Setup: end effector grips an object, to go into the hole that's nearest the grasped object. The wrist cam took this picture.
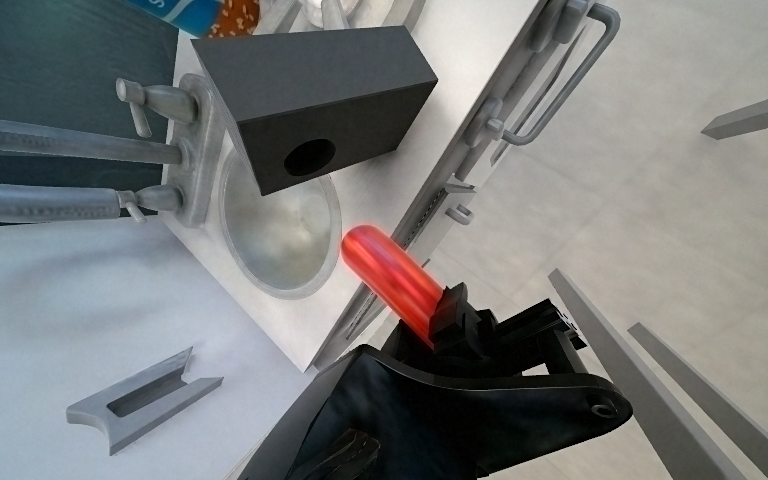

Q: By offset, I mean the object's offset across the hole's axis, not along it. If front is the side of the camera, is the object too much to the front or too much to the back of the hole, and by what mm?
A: Too much to the back, 13 mm.

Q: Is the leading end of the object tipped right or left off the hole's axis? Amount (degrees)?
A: Left, 15°

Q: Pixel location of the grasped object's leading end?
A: (348, 232)

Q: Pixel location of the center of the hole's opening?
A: (310, 158)

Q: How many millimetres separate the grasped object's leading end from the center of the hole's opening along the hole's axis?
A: 38 mm

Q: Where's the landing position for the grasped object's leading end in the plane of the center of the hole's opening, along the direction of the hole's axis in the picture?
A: (313, 171)

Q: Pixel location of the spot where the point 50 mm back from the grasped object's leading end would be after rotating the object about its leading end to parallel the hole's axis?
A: (396, 316)
